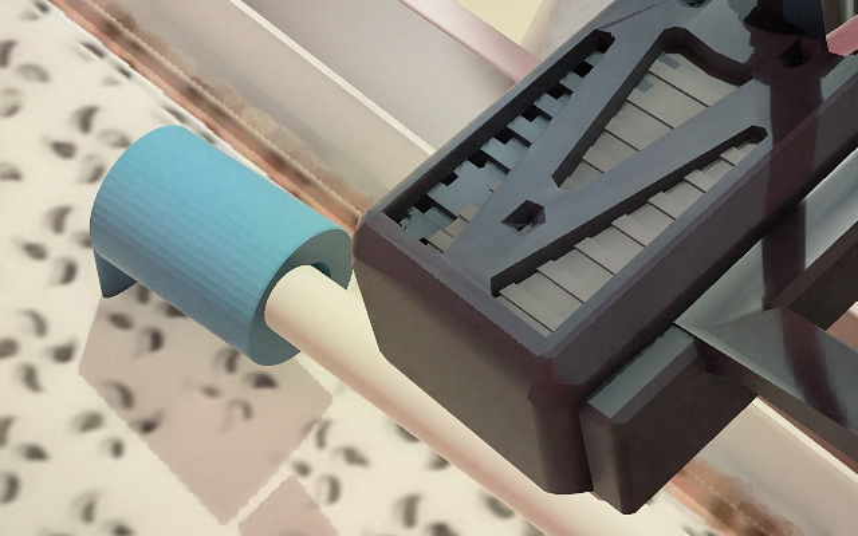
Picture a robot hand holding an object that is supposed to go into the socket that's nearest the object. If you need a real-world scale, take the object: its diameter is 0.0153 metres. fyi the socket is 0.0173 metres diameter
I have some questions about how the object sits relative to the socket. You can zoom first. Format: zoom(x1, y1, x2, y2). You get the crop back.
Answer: zoom(190, 200, 510, 520)
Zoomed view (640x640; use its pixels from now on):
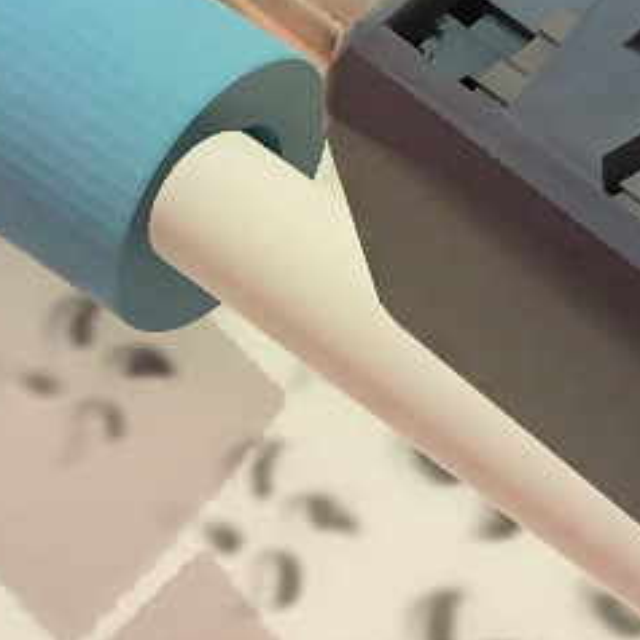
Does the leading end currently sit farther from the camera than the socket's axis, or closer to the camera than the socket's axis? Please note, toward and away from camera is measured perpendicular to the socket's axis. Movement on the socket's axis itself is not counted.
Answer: Closer
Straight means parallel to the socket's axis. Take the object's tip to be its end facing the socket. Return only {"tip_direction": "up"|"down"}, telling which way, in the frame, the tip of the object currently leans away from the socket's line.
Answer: {"tip_direction": "up"}
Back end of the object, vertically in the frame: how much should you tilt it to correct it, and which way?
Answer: 2°, up
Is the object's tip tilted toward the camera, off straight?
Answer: No.
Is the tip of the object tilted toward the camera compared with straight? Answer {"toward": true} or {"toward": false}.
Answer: {"toward": false}
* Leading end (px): [204, 196]
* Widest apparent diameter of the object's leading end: 149 px
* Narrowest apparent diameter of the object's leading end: 82 px
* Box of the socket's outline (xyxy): [170, 124, 281, 267]
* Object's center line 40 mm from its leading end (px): [482, 398]
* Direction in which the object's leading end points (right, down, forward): [-0.71, -0.49, 0.51]
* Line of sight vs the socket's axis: 63°
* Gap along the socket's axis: 2 mm
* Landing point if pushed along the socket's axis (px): [186, 184]
